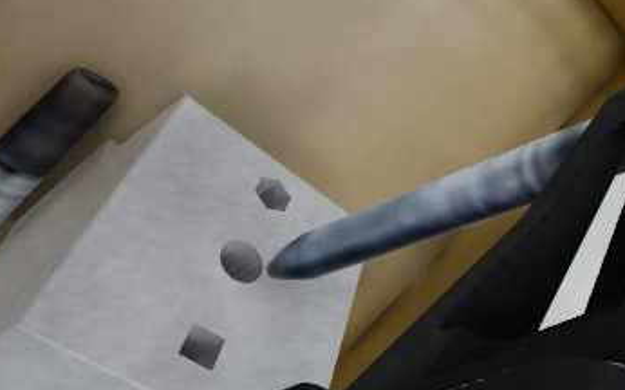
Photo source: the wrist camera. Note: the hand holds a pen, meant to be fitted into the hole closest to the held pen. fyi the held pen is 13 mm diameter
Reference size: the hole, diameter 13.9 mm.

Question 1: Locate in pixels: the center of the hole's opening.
(242,261)
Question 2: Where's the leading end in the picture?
(276,268)
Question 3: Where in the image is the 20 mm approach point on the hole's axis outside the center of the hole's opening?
(290,228)
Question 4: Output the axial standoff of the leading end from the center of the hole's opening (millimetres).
9.0 mm
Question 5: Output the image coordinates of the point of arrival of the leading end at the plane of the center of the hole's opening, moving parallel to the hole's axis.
(255,282)
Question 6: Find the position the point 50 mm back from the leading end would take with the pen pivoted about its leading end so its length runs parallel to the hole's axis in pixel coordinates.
(403,183)
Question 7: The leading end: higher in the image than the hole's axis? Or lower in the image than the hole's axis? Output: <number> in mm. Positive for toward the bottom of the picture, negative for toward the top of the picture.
+7.4
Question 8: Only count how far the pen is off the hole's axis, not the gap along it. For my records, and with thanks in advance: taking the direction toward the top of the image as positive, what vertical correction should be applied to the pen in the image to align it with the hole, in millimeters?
+7.4 mm
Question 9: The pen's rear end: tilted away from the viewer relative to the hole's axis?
no
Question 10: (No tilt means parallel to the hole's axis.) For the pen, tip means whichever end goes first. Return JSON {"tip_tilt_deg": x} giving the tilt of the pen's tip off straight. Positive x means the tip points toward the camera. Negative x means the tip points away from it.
{"tip_tilt_deg": -18}
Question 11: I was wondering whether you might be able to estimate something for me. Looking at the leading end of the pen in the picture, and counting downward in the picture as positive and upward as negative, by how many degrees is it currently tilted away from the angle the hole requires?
-8°
